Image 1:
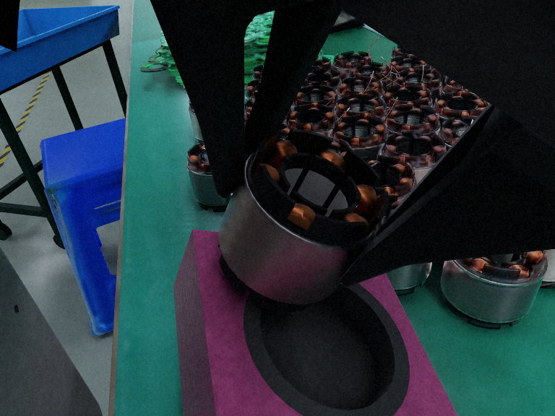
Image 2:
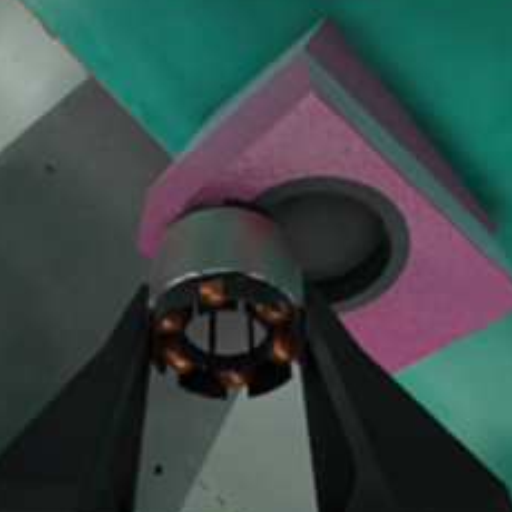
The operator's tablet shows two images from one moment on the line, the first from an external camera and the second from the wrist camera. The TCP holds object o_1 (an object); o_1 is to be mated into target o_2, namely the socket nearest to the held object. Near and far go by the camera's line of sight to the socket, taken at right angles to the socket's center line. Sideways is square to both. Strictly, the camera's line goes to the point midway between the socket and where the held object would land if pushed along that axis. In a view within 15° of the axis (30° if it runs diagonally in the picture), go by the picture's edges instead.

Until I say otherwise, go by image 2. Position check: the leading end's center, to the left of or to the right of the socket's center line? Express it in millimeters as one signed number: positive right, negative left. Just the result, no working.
-28.5
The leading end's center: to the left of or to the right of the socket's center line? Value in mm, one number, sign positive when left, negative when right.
28.5
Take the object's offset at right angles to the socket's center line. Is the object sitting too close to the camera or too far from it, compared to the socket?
Too close
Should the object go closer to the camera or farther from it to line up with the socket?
Farther
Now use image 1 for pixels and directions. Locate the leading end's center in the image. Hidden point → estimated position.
(274, 260)
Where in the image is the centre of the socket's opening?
(329, 334)
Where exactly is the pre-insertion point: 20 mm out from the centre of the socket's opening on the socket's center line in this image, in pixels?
(357, 299)
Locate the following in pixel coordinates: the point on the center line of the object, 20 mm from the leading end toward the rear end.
(297, 222)
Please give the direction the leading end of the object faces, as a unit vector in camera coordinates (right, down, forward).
[-0.36, 0.69, 0.63]
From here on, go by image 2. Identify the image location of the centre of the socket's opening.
(314, 252)
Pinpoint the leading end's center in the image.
(225, 249)
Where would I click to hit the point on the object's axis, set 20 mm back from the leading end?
(225, 294)
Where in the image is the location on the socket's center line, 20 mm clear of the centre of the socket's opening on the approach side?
(322, 295)
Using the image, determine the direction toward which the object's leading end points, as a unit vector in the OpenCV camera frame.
[0.09, -0.56, 0.83]
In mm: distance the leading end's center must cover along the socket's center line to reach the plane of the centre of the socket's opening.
6.7 mm
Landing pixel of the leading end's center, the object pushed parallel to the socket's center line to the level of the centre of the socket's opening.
(226, 237)
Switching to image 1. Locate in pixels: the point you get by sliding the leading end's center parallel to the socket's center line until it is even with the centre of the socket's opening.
(268, 272)
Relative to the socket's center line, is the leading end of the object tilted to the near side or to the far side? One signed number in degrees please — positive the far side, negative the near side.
1
